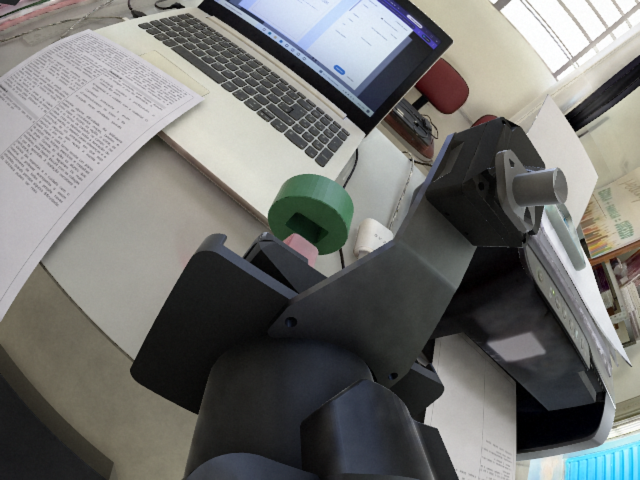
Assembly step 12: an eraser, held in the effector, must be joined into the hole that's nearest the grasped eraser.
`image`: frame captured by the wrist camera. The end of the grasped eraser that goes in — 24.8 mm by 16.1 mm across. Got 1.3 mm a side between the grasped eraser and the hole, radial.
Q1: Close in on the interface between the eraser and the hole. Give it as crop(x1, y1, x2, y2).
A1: crop(260, 200, 360, 300)
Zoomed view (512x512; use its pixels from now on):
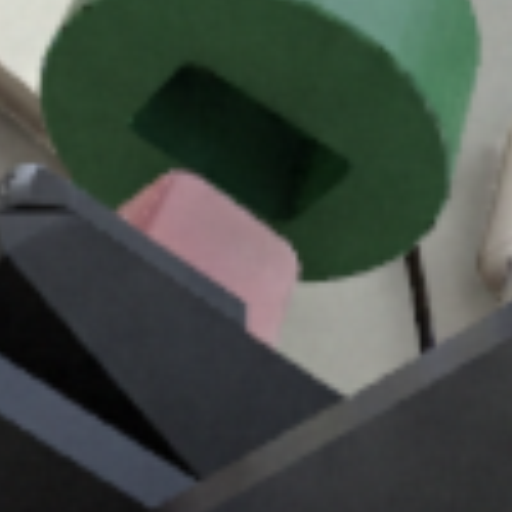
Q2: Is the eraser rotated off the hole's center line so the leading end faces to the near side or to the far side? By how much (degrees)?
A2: 3° to the near side
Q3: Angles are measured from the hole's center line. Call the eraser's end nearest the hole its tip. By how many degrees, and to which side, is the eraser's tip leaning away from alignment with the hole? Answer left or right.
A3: 4 degrees, right
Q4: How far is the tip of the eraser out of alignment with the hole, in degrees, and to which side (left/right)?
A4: 4 degrees, right
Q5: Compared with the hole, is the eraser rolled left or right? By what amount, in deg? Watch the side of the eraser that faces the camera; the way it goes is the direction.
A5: 3° right
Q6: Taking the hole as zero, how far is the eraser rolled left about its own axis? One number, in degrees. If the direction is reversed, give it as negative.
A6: -3
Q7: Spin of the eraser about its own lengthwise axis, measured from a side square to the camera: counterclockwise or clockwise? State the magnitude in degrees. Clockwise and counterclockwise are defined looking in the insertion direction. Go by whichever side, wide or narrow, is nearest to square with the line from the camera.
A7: 19° clockwise
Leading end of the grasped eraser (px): (213,224)
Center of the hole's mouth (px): (238,146)
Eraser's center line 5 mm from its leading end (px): (199,253)
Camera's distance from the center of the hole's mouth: 21.4 cm
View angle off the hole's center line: 49°
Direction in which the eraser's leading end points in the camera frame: [0.30, -0.74, 0.60]
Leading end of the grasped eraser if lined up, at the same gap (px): (211,221)
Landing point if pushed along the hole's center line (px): (240,149)
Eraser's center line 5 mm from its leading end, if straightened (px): (202,253)
